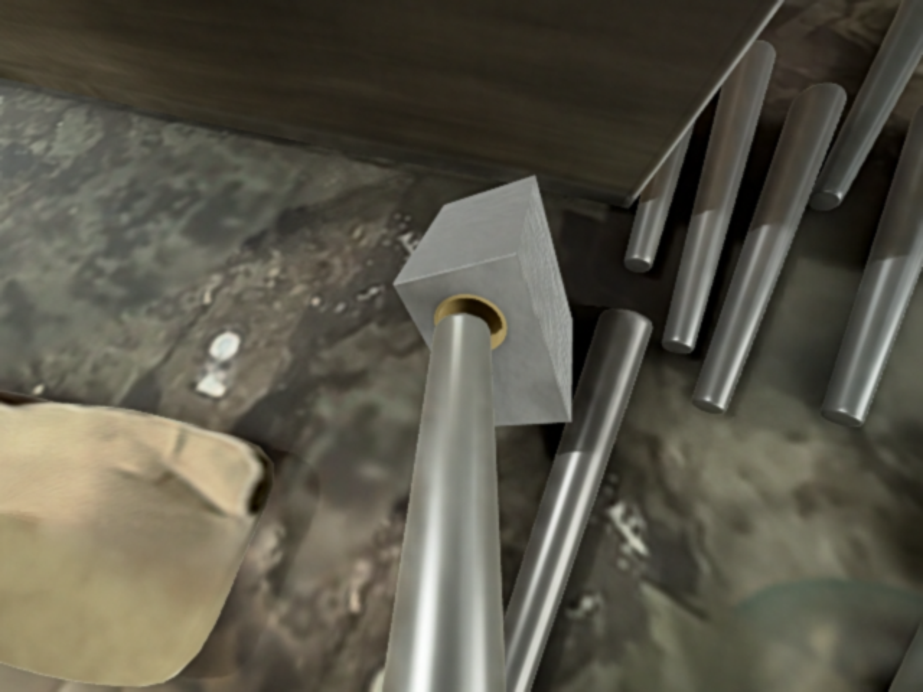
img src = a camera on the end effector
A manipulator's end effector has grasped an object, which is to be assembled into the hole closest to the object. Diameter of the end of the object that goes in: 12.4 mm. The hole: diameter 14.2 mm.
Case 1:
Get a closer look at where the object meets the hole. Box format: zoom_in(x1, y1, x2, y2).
zoom_in(260, 150, 680, 570)
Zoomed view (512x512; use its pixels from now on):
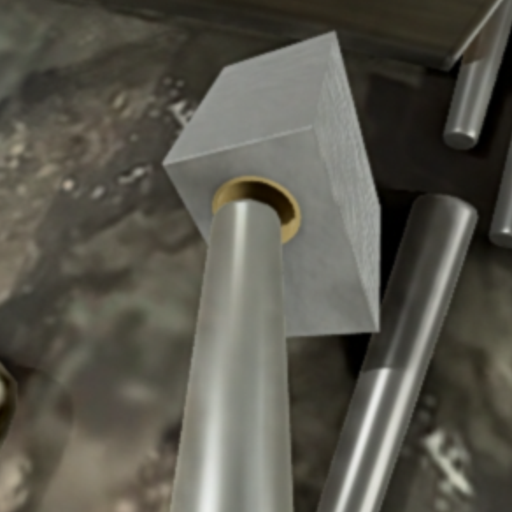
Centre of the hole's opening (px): (255, 214)
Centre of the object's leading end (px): (246, 219)
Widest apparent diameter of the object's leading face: 69 px
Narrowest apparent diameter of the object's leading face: 44 px
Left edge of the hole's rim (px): (217, 201)
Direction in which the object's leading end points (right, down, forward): [0.04, -0.80, 0.60]
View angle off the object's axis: 51°
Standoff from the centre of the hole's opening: 9.1 mm
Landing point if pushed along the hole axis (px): (258, 184)
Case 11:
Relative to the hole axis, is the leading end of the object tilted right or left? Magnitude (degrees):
12° left
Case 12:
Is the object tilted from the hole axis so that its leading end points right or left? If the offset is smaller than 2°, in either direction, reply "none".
Left
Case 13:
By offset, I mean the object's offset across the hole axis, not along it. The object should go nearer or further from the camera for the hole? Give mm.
Further, 6.3 mm.
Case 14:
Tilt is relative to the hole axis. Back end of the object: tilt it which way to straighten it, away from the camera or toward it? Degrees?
Toward the camera, 8°
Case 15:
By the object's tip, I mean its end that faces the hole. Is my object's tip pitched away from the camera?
No.
